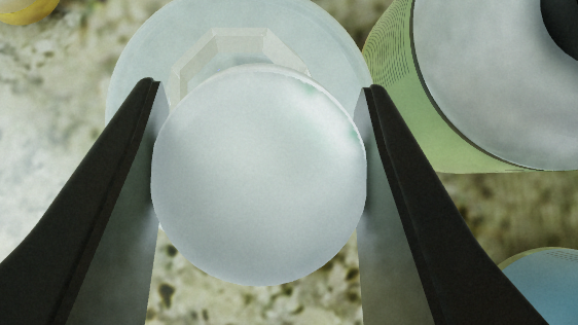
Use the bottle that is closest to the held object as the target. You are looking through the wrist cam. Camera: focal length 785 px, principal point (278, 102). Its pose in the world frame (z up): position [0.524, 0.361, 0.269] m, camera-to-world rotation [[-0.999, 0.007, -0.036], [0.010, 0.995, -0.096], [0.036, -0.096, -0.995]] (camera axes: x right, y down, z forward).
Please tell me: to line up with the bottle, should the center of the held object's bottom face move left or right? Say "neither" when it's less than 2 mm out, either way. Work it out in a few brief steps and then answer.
Leading end at (260, 159), bottle at (239, 94)
Gap along the axis ≈ 6.6 mm
Pushed straight on, it lands at (259, 160)
Its miss has a component of 20.6 px right
Scale that way ≈ 6.29 px/mm
Offset = 20.6 / 6.29 = 3.3 mm
Answer: left

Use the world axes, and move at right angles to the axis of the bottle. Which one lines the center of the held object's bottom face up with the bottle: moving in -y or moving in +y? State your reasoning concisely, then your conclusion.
Move right ≈ -3.3 mm, along [-1.00, 0.01, 0.00]
Move down in the image ≈ -10.4 mm, along [0.01, 1.00, 0.00]
y: -3.3 × 0.01 + -10.4 × 1.0 = -10.4 mm
Answer: -y

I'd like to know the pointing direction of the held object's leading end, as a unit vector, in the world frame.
[-0.02, -0.17, -0.99]

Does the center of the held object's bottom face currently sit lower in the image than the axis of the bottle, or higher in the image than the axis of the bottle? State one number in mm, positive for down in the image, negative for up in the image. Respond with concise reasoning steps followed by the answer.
Leading end at (260, 159), bottle at (239, 94)
Gap along the axis ≈ 6.6 mm
Pushed straight on, it lands at (259, 160)
Its miss has a component of 65.3 px down in the image
Scale that way ≈ 6.28 px/mm
Offset = 65.3 / 6.28 = 10.4 mm
Answer: 10.4

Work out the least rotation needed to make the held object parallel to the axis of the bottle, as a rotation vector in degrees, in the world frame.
[10, -1, 0]

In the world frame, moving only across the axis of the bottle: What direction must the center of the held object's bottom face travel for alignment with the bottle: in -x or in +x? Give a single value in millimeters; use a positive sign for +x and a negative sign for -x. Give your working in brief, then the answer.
Move right ≈ -3.3 mm, along [-1.00, 0.01, 0.00]
Move down in the image ≈ -10.4 mm, along [0.01, 1.00, 0.00]
x: -3.3 × -1.0 + -10.4 × 0.01 = 3.2 mm
Answer: 3.2

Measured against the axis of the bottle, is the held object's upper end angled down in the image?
yes

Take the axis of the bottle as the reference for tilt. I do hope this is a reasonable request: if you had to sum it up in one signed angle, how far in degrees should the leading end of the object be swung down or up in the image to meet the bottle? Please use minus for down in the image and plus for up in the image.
-10°
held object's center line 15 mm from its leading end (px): (259, 175)
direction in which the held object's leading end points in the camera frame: [-0.02, -0.07, 1.00]
